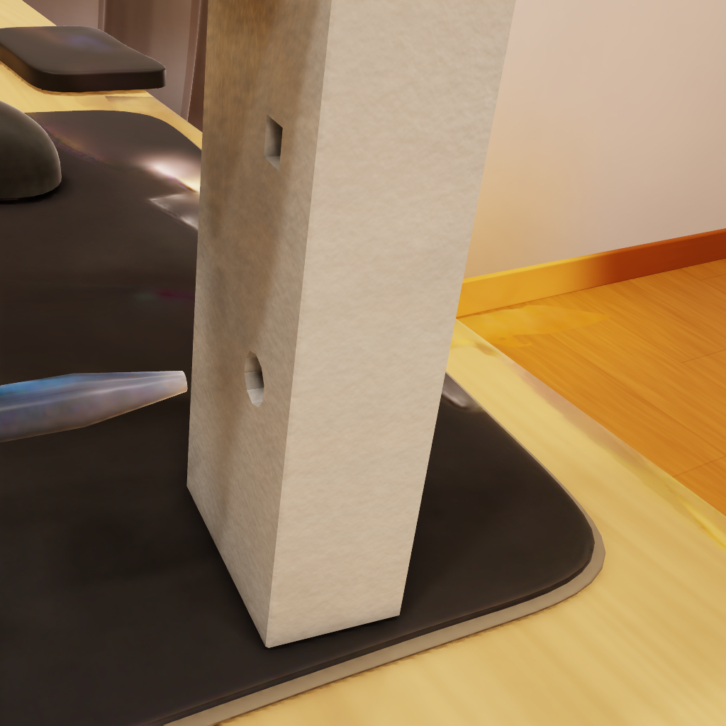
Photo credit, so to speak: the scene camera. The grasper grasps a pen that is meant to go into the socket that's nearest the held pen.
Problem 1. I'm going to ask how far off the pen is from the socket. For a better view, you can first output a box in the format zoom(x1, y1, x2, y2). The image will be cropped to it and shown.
zoom(0, 170, 370, 540)
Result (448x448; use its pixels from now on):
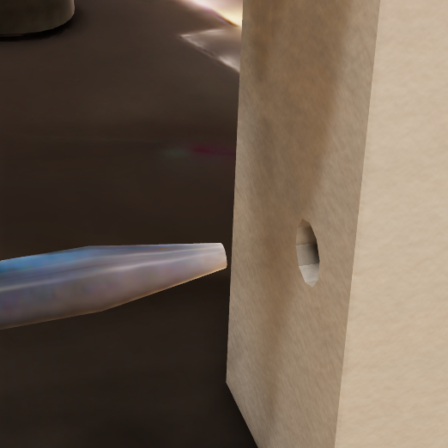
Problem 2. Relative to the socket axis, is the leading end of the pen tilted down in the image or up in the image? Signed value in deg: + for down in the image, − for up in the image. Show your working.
Leading end at (223, 255)
20 mm back along its center line: (92, 280)
If it were straight, that would be at (92, 271)
The difference has a component of 8.5 px down in the image
At about 6.69 px/mm, that's 8.5 / 6.69 = 1.3 mm
Its tail end leans asin(1.3 / 20) = 4° that way, so its leading end points up in the image
=> -4
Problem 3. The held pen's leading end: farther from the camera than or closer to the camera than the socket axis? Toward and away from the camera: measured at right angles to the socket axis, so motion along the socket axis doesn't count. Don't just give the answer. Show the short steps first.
Leading end at (223, 255), socket at (307, 252)
Gap along the axis ≈ 12.8 mm
Pushed straight in, it lands at (301, 245)
Its miss has a component of 5.3 px farther from the camera
Scale that way ≈ 2.02 px/mm
Offset = 5.3 / 2.02 = 2.6 mm
=> farther
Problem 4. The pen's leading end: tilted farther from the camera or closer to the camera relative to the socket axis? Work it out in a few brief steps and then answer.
If it were straight, the pen would be seen about 75° from end-on
It's seen about 79° from end-on
Its tail end leans 79 - 75 = 4° farther from the camera, so its leading end points closer to the camera
=> closer
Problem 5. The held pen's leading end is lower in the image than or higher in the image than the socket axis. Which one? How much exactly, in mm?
higher, 1.3 mm
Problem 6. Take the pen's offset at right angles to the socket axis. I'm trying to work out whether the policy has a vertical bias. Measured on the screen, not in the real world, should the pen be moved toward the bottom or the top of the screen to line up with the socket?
Bottom
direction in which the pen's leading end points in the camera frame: [0.92, -0.18, 0.36]
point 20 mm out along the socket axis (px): (182, 268)
